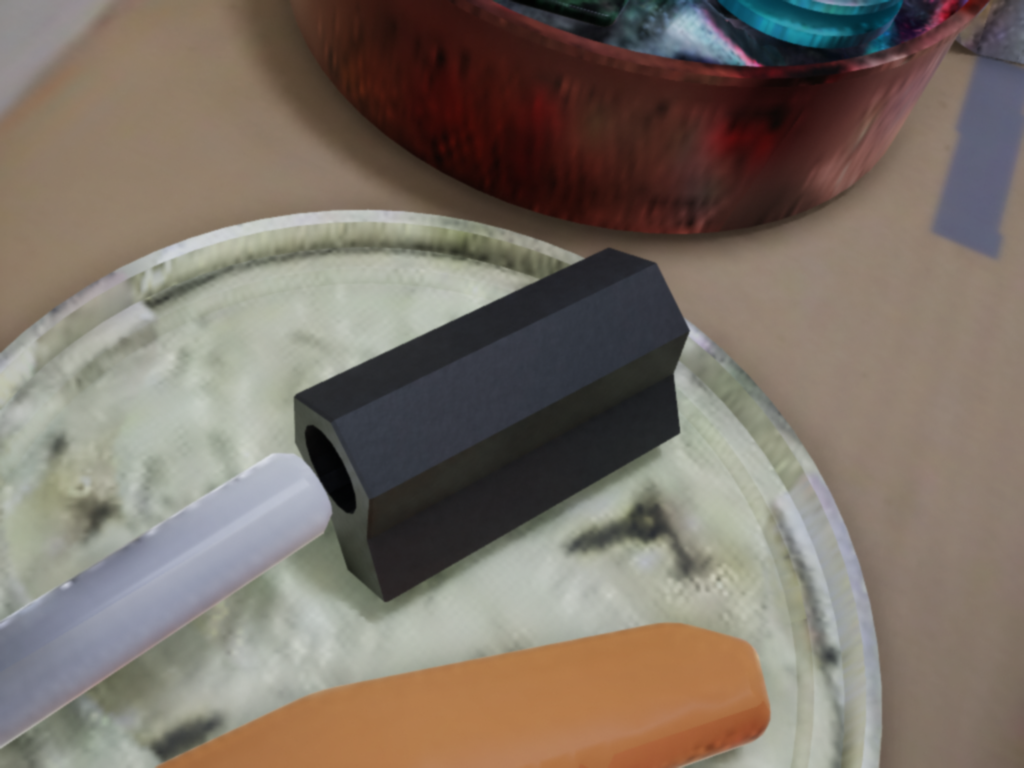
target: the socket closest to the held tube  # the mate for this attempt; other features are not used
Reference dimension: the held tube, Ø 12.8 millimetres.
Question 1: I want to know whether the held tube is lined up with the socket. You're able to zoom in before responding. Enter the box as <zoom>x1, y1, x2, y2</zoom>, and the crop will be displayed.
<zoom>0, 200, 550, 750</zoom>
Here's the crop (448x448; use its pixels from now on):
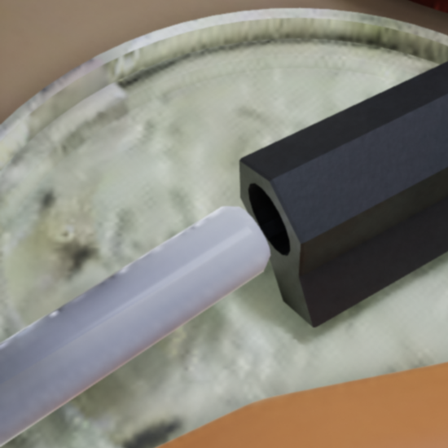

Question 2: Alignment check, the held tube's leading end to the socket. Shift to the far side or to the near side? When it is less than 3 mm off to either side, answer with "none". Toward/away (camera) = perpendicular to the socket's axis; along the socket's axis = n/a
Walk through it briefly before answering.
Leading end at (252, 232), socket at (268, 219)
Gap along the axis ≈ 5.8 mm
Pushed straight in, it lands at (281, 217)
Its miss has a component of 12.1 px to the near side
Scale that way ≈ 1.68 px/mm
Offset = 12.1 / 1.68 = 7.2 mm
So: Far side

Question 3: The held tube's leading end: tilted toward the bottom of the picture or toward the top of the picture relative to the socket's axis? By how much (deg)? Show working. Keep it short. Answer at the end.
Leading end at (252, 232)
30 mm back along its center line: (94, 334)
If it were straight, that would be at (84, 318)
The difference has a component of 18.5 px toward the bottom of the picture
At about 6.41 px/mm, that's 18.5 / 6.41 = 2.9 mm
Its back end leans asin(2.9 / 30) = 6° that way, so its leading end points toward the top of the picture
So: Up, 6°

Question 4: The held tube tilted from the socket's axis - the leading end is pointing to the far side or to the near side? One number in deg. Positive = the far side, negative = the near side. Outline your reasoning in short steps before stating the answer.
Leading end at (252, 232)
30 mm back along its center line: (94, 334)
If it were straight, that would be at (84, 318)
The difference has a component of 0.3 px to the near side
At about 0.64 px/mm, that's 0.3 / 0.64 = 0.5 mm
Its back end leans asin(0.5 / 30) = 1° that way, so its leading end points to the far side
So: +1

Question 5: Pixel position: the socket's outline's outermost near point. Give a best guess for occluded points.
(279, 214)

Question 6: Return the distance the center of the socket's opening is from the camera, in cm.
17.8 cm

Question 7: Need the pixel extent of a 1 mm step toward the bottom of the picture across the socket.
5.6

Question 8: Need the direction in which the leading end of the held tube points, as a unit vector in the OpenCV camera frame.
[0.75, -0.49, 0.45]
